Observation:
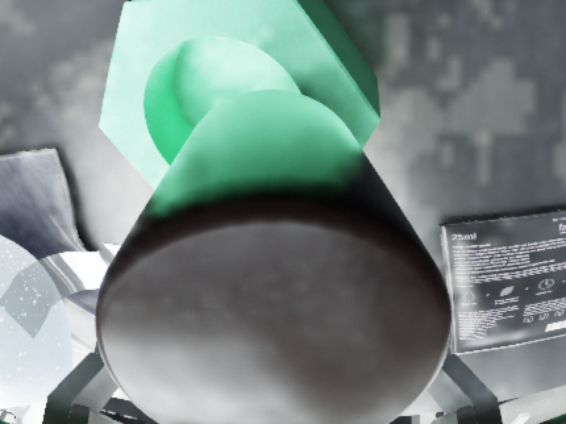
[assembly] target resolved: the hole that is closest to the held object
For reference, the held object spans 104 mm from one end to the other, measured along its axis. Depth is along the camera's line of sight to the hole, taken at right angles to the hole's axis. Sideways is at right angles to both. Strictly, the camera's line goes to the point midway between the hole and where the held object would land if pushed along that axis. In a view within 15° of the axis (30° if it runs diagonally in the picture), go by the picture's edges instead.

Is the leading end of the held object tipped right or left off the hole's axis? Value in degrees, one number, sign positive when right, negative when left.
-5.2
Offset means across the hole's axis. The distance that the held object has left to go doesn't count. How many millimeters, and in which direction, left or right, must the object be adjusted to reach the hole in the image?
32.1 mm, left
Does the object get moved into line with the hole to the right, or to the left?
left
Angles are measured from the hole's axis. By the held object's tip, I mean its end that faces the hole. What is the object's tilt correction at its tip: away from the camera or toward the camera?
The tip needs 17.1° toward the camera.
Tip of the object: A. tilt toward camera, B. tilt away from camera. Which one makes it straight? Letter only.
A
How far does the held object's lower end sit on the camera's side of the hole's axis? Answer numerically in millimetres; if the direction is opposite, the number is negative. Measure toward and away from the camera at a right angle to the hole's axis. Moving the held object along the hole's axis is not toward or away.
-3.2
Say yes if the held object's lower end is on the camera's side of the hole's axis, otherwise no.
no
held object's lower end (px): (271, 184)
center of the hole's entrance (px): (222, 124)
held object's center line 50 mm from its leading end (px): (272, 245)
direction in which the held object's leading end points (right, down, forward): [-0.02, -0.23, 0.97]
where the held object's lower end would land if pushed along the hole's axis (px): (280, 158)
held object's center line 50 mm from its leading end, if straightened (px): (242, 269)
